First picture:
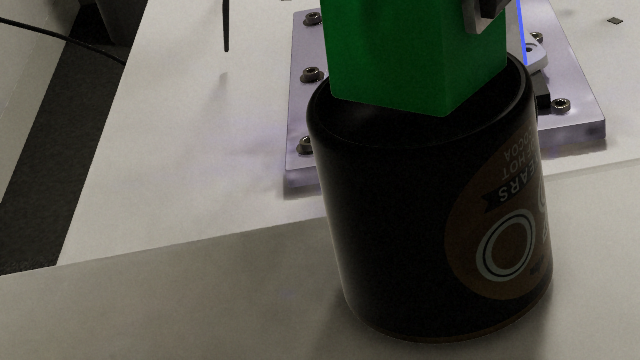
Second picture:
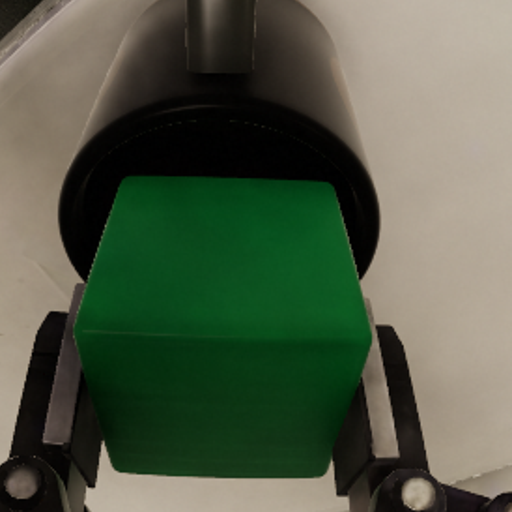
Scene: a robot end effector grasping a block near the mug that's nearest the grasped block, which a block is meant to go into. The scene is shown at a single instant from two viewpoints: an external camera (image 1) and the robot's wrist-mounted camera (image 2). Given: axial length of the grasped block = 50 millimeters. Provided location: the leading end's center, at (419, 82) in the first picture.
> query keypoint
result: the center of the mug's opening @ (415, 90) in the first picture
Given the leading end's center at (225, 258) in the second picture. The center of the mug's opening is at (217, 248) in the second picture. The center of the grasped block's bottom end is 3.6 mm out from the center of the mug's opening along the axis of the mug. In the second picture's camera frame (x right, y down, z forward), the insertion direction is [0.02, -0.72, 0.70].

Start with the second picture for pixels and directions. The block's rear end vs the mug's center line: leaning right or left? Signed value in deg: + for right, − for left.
1
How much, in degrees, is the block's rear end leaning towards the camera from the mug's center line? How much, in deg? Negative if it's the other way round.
7
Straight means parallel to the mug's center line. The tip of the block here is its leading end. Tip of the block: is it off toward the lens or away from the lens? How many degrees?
Away from the lens, 7°
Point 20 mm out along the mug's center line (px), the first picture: (407, 43)
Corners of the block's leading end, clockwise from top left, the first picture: (329, 98), (398, 50), (508, 66), (445, 119)
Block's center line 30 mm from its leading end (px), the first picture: (414, 7)
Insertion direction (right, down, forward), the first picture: [0.20, 0.81, 0.55]
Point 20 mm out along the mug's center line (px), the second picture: (213, 308)
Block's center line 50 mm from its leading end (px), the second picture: (221, 424)
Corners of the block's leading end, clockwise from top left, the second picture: (122, 172), (334, 179), (308, 326), (138, 321)
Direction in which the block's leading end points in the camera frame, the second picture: [0.00, -0.63, 0.78]
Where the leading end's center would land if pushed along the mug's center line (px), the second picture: (226, 248)
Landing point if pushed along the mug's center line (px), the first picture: (421, 90)
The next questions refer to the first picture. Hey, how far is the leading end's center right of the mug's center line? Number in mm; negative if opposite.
2.1
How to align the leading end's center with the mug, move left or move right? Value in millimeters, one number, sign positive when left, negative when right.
2.1
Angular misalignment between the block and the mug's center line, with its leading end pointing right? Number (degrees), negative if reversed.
-4
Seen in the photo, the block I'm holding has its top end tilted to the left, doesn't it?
No
